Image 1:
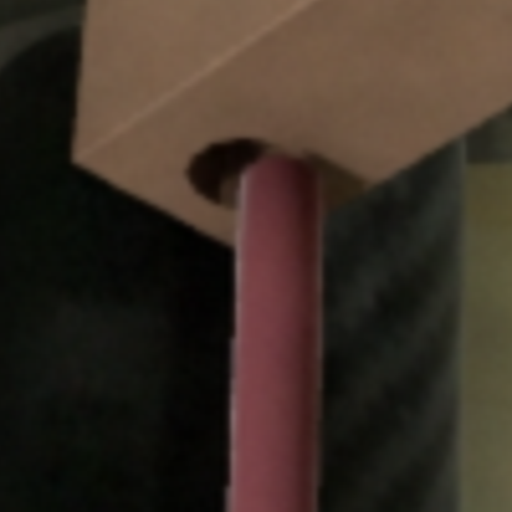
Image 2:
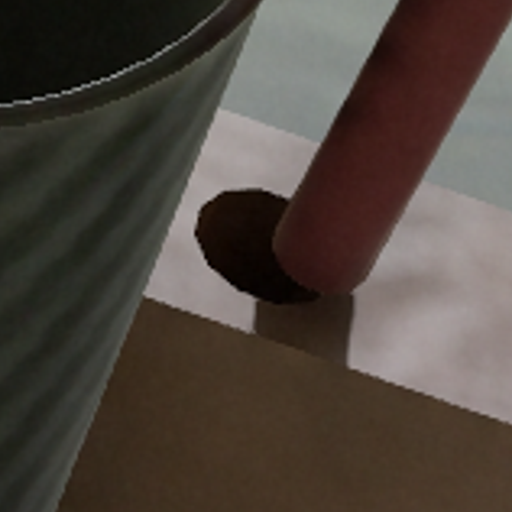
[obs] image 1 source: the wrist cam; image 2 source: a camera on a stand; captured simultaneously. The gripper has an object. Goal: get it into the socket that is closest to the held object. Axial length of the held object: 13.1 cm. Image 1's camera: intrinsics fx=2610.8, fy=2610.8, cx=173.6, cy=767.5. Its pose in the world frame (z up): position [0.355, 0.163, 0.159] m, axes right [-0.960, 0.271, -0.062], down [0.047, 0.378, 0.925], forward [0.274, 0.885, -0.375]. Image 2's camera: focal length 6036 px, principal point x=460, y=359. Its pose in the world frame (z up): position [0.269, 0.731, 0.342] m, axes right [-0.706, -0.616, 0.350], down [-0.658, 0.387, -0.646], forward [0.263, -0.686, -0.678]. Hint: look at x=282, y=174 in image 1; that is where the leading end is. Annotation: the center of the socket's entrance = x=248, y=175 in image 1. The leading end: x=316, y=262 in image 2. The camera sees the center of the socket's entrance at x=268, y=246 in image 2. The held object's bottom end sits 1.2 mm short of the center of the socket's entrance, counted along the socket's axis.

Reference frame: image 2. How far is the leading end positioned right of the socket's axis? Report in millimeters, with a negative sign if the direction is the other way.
4.3
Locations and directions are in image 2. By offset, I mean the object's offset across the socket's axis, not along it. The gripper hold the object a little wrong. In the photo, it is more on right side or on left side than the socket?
Right side
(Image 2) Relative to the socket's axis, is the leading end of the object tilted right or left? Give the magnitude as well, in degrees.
Left, 1°
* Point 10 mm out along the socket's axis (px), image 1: x=243, y=255
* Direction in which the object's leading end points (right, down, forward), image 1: [0.04, -0.92, 0.38]
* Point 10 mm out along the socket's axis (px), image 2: x=307, y=167
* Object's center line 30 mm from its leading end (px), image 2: x=446, y=25
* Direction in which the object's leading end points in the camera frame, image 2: [-0.37, 0.63, 0.68]
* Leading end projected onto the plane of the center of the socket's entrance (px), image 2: x=311, y=272
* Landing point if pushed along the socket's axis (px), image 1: x=282, y=164
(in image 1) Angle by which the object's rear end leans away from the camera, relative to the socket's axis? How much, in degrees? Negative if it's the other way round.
0
